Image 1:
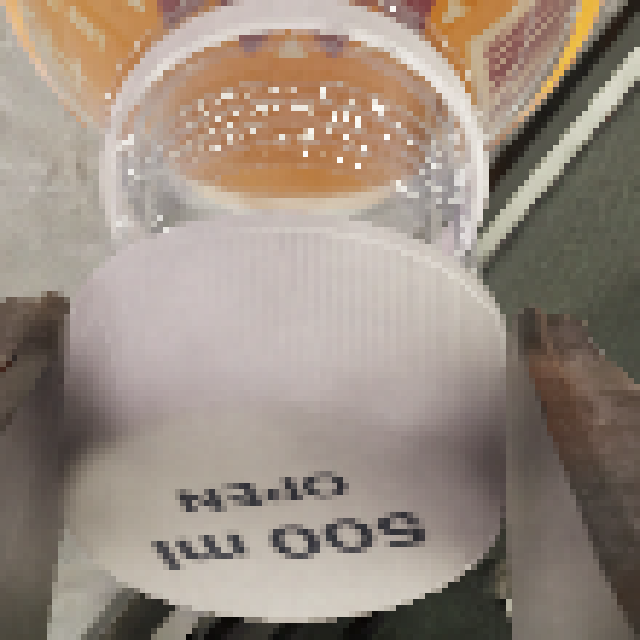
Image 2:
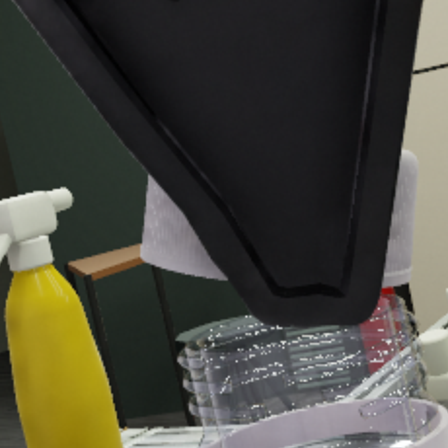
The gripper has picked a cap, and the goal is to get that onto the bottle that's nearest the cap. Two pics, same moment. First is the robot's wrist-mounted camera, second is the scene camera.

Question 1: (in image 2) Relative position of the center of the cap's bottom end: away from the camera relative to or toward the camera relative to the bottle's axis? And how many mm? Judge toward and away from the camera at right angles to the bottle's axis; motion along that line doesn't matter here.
Away, 0.1 mm
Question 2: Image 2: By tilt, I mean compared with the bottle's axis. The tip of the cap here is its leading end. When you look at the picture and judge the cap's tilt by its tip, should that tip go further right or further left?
The tip should go further right.
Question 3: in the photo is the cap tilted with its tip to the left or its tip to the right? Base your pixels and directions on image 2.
left
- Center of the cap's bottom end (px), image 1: (286, 345)
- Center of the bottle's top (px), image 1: (286, 290)
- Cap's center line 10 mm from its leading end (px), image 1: (282, 470)
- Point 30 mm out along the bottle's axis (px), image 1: (277, 591)
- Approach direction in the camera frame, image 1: [0.02, -0.58, 0.81]
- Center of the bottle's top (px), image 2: (288, 322)
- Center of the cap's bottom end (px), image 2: (274, 266)
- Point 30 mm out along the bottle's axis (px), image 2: (231, 59)
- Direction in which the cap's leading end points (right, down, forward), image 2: [-0.07, 0.99, 0.14]
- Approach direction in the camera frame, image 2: [0.22, 0.97, 0.10]
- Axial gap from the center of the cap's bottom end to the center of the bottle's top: 6.6 mm
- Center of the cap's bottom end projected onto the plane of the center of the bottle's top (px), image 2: (287, 322)
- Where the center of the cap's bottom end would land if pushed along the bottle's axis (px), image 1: (287, 288)
